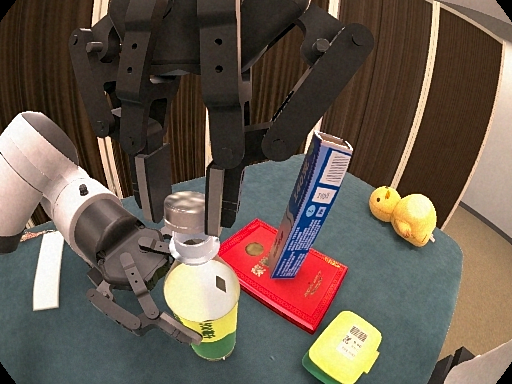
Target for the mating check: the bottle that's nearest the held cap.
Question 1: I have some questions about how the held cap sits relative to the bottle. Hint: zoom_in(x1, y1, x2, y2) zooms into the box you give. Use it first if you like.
zoom_in(130, 180, 230, 280)
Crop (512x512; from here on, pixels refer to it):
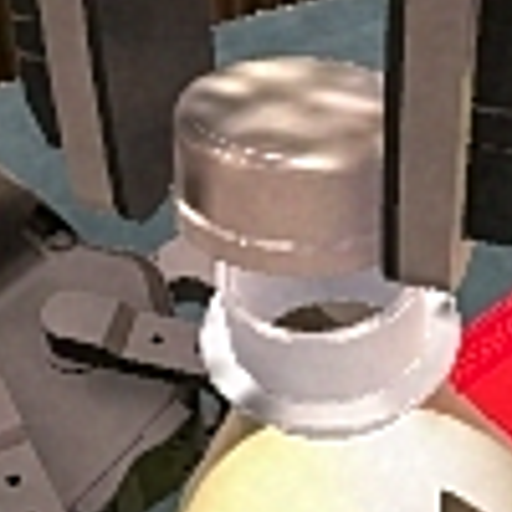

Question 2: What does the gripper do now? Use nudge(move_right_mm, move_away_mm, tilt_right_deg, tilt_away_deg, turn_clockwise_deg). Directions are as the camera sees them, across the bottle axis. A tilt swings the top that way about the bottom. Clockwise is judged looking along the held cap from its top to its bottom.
nudge(1.4, 2.2, -6, -11, 0)
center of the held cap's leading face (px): (301, 208)
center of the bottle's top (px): (319, 262)
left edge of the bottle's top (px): (213, 273)
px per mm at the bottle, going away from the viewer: 5.9
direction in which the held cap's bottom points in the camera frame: [-0.15, 0.93, 0.34]
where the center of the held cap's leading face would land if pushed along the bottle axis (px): (310, 276)
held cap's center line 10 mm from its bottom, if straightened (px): (292, 133)
